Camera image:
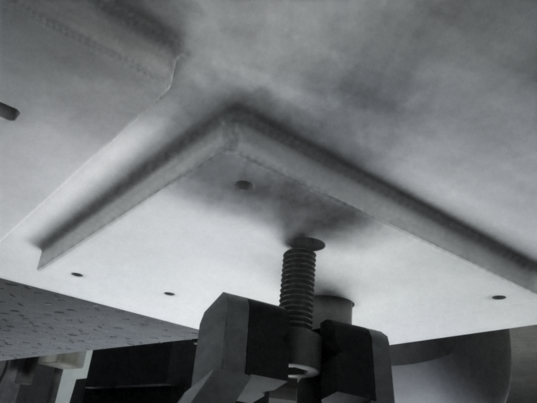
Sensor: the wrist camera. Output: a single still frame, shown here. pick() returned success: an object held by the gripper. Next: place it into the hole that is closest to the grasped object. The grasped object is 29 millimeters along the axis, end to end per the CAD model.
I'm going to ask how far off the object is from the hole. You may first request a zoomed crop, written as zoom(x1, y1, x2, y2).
zoom(190, 193, 400, 403)
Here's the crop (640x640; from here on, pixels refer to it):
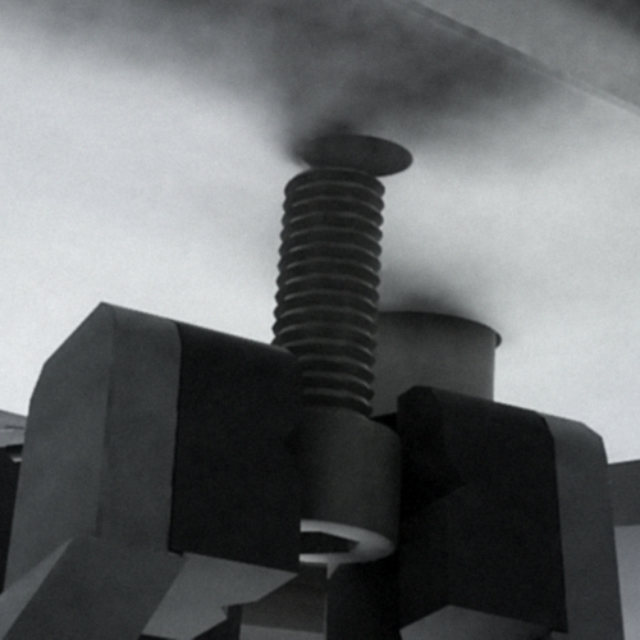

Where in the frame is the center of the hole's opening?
(356, 157)

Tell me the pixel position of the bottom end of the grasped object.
(334, 185)

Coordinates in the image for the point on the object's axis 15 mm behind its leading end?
(322, 364)

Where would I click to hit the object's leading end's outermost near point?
(336, 164)

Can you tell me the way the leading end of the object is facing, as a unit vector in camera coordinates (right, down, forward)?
[0.09, -0.86, 0.50]

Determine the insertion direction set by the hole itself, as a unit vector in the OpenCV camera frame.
[0.09, -0.89, 0.44]

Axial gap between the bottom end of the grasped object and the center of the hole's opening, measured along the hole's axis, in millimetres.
1.9 mm

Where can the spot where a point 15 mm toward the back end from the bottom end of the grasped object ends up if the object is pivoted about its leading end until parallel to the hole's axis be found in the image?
(321, 368)

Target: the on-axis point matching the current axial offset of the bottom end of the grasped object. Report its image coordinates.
(354, 180)

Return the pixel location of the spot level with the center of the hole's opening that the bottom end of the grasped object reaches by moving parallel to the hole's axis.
(336, 163)

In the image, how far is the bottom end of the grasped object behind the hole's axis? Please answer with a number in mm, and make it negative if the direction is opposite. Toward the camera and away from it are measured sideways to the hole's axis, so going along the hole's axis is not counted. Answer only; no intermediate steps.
1.6

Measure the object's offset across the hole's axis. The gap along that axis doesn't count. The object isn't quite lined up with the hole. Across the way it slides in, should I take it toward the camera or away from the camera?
toward

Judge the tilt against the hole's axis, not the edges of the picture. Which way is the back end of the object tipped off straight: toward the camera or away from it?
The back end is tipped toward the camera.

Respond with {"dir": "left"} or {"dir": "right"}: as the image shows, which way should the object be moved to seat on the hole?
{"dir": "right"}

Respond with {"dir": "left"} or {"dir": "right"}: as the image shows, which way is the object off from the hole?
{"dir": "left"}

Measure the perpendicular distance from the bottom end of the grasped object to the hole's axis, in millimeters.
2.3 mm

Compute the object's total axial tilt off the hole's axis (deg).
4°
